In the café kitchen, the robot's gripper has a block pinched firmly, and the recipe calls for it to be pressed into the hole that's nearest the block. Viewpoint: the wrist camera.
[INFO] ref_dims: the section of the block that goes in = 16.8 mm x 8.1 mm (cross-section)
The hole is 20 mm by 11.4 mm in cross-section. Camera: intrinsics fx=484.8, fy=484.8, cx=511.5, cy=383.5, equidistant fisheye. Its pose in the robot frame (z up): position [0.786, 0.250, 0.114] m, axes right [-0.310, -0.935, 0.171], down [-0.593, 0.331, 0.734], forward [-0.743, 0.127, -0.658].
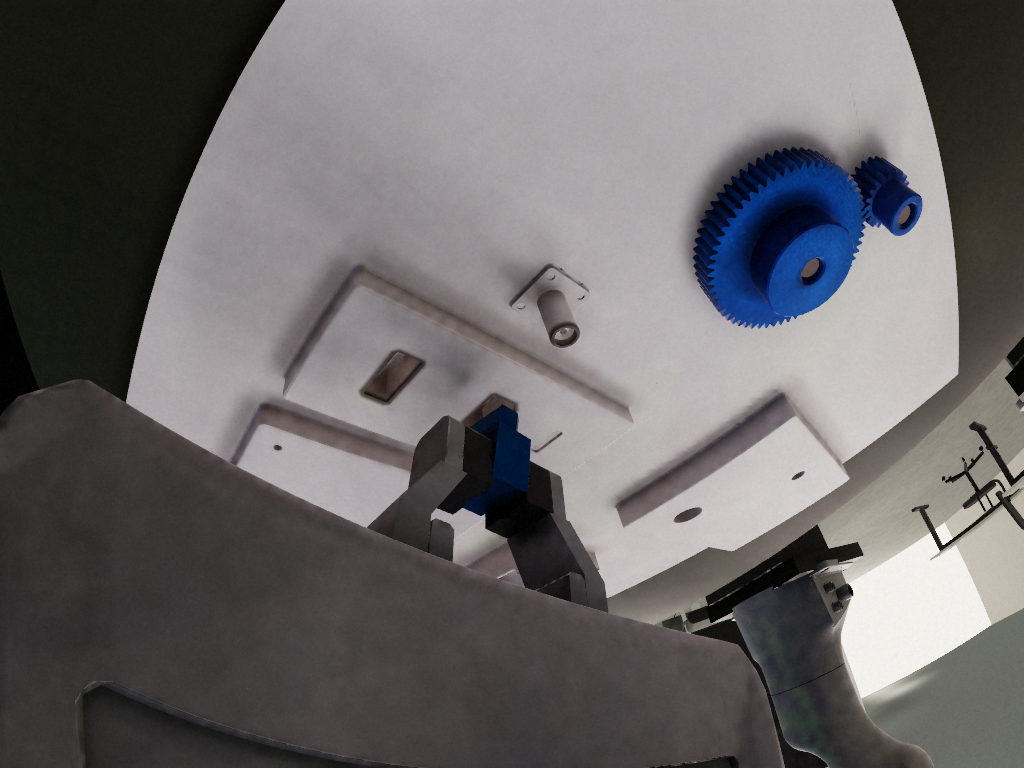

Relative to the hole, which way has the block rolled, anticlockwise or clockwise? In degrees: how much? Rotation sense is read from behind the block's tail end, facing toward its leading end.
anticlockwise, 1.4°
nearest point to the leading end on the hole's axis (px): (492, 444)
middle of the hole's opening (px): (487, 418)
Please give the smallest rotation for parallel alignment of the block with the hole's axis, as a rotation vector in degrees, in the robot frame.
[14, -4, 0]
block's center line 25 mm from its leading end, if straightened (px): (509, 494)
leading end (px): (495, 422)
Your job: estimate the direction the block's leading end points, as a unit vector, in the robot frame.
[-0.08, -0.24, -0.97]
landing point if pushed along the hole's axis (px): (490, 395)
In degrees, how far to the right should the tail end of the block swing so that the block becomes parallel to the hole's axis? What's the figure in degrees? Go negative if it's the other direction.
+14.5
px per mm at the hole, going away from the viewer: 1.8
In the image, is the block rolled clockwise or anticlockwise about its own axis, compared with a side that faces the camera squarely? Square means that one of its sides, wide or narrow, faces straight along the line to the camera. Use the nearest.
clockwise
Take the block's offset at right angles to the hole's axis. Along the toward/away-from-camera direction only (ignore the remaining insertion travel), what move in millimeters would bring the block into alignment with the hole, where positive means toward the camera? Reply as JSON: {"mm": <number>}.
{"mm": -11.6}
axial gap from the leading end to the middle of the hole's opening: 10.9 mm
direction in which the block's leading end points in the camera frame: [0.08, -0.74, 0.66]
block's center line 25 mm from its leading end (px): (486, 495)
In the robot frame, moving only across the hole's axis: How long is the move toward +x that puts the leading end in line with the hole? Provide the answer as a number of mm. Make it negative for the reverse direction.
-10.7
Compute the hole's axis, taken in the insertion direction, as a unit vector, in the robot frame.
[0.00, 0.00, -1.00]
